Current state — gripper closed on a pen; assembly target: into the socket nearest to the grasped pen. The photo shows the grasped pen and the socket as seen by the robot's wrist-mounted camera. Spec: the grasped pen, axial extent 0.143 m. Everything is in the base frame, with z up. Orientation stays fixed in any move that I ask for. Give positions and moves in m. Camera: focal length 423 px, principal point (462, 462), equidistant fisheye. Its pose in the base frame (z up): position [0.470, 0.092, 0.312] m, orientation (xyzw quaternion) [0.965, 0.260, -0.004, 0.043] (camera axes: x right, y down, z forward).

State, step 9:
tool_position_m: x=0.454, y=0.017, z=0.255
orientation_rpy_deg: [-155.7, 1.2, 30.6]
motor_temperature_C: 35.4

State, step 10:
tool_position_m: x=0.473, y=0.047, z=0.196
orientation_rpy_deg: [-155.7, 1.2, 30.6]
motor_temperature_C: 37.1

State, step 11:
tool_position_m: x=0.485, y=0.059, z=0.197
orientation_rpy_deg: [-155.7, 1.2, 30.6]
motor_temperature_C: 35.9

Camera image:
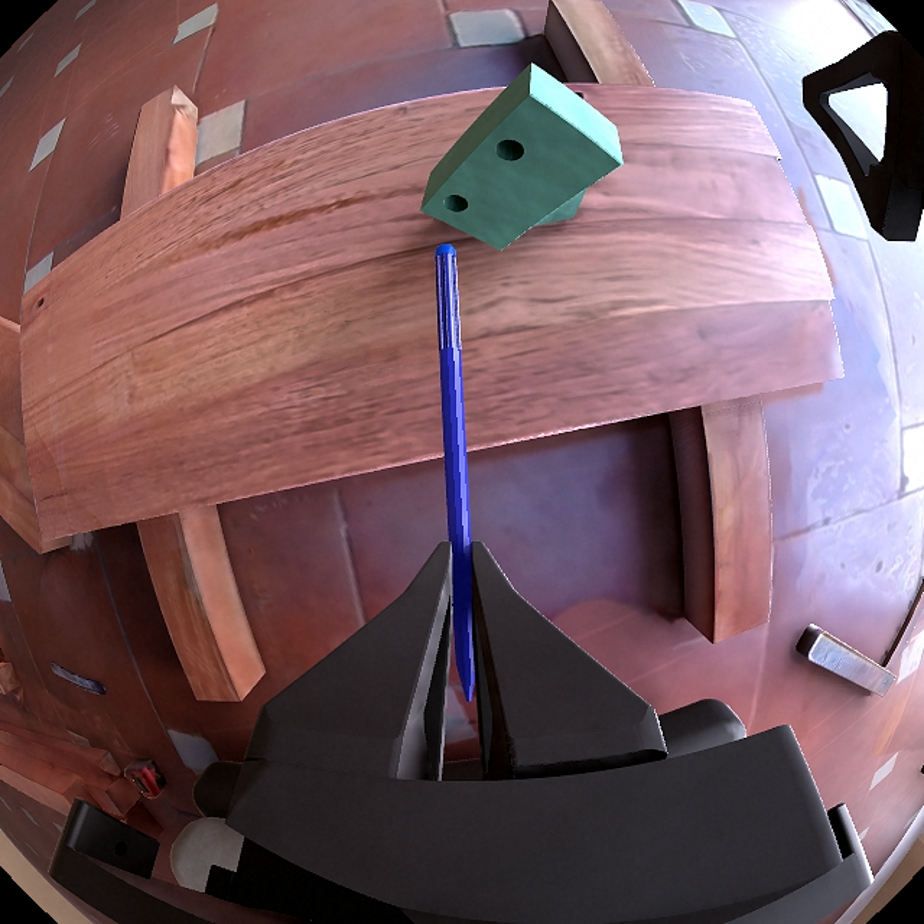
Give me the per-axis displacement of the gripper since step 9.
x=0.031, y=0.042, z=-0.058
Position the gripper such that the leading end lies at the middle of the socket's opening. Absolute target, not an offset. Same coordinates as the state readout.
x=0.474, y=0.083, z=0.182
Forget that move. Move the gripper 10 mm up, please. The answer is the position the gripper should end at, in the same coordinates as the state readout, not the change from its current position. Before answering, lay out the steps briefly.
Now at x=0.485, y=0.059, z=0.197
Move by x=0.000, y=0.000, z=0.010
x: 0.485 + 0.000 = 0.485
y: 0.059 + 0.000 = 0.059
z: 0.197 + 0.010 = 0.207
So: x=0.485, y=0.059, z=0.207
